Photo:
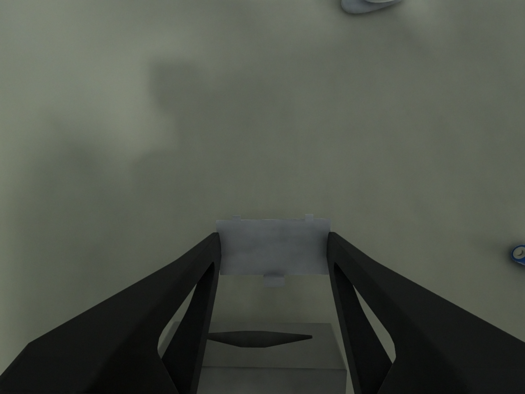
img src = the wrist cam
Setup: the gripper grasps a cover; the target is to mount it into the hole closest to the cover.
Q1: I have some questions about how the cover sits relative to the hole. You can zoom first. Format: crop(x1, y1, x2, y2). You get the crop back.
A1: crop(90, 104, 380, 394)
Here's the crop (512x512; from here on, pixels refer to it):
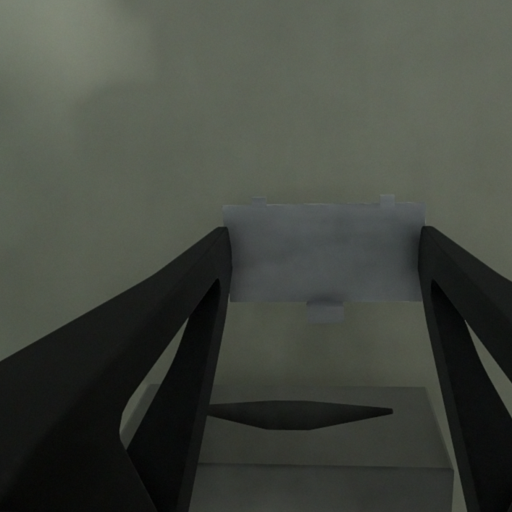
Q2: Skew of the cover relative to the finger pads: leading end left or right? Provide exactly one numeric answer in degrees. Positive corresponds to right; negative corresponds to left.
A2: 1
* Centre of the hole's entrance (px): (289, 414)
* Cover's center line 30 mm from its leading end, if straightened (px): (323, 225)
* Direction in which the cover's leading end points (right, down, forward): [0.03, 0.97, 0.22]
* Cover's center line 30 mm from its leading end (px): (323, 225)
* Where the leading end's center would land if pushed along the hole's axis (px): (326, 401)
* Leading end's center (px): (325, 318)
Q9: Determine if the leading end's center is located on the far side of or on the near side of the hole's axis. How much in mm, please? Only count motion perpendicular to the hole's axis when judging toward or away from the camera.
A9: Far side, 4.8 mm
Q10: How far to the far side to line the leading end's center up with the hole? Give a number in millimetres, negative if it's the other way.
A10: -4.8
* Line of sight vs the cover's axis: 56 deg
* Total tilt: 1 deg
